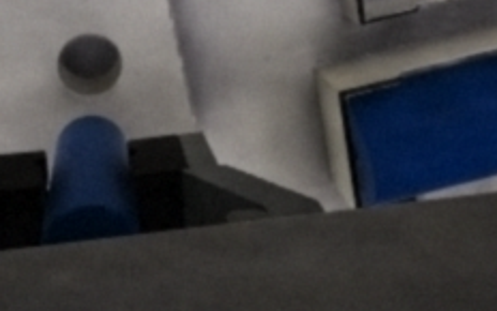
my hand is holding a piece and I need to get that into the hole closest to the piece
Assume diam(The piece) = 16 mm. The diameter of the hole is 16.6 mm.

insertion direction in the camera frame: [-0.09, -0.28, 0.96]
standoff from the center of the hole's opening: 30 mm
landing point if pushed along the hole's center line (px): [90, 100]
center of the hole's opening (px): [89, 65]
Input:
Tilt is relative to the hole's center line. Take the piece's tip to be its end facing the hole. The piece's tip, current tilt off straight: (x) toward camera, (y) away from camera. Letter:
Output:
y
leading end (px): [91, 149]
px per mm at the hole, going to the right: 3.8
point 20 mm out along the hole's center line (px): [90, 92]
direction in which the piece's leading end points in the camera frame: [-0.07, -0.17, 0.98]
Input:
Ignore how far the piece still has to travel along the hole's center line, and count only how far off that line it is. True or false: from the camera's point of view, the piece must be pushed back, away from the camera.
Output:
False
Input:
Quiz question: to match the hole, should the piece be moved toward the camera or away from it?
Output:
Toward it
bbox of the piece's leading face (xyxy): [55, 115, 127, 183]
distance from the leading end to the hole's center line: 10 mm
